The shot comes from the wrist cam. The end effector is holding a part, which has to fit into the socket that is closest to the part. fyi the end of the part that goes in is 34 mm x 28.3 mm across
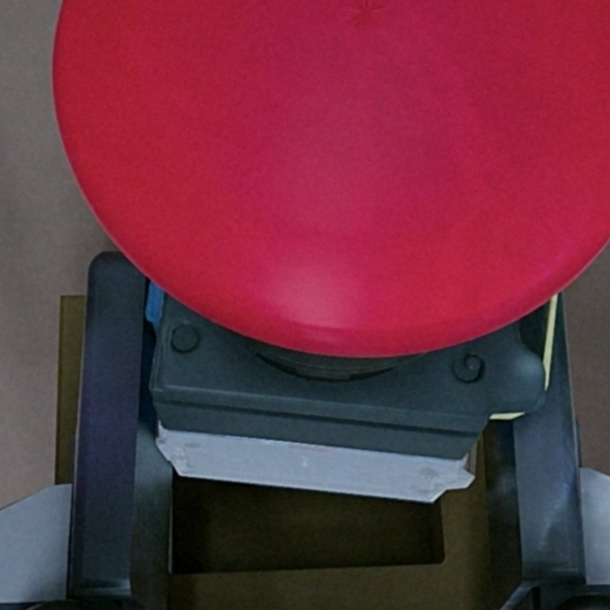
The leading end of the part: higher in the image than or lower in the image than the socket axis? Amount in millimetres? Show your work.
Leading end at [317, 386], socket at [303, 452]
Gap along the axis ≈ 14.5 mm
Pushed straight in, it lands at [309, 413]
Its miss has a component of 39.6 px toward the top of the picture
Scale that way ≈ 6.84 px/mm
Offset = 39.6 / 6.84 = 5.8 mm
Answer: 5.8 mm higher
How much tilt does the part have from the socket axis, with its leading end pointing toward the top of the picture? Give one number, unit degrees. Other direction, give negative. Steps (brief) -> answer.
Leading end at [317, 386]
50 mm back along its center line: [338, 225]
If it were straight, that would be at [359, 233]
The difference has a component of 7.8 px toward the top of the picture
At about 10.65 px/mm, that's 7.8 / 10.65 = 0.7 mm
Its rear end leans asin(0.7 / 50) = 1° that way, so its leading end points toward the bottom of the picture
Answer: -1
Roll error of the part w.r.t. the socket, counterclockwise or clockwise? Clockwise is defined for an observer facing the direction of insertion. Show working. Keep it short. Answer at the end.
Across its leading end, its midline runs from [195, 373] to [438, 399]
Matched to the socket, that would run from [193, 390] to [438, 382]
So it's rolled about 8° clockwise
Answer: clockwise
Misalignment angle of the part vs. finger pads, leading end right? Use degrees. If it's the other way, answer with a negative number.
-3
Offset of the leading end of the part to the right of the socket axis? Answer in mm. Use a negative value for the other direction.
0.8
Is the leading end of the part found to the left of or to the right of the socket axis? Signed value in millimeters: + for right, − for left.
0.8
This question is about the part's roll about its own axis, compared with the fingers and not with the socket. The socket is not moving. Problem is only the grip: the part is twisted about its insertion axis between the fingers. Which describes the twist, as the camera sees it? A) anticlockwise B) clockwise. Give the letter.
B
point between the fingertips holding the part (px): [316, 271]
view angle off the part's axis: 16°
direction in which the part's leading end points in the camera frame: [-0.05, 0.31, 0.95]
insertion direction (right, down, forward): [-0.09, 0.30, 0.95]
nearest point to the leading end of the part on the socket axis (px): [310, 429]
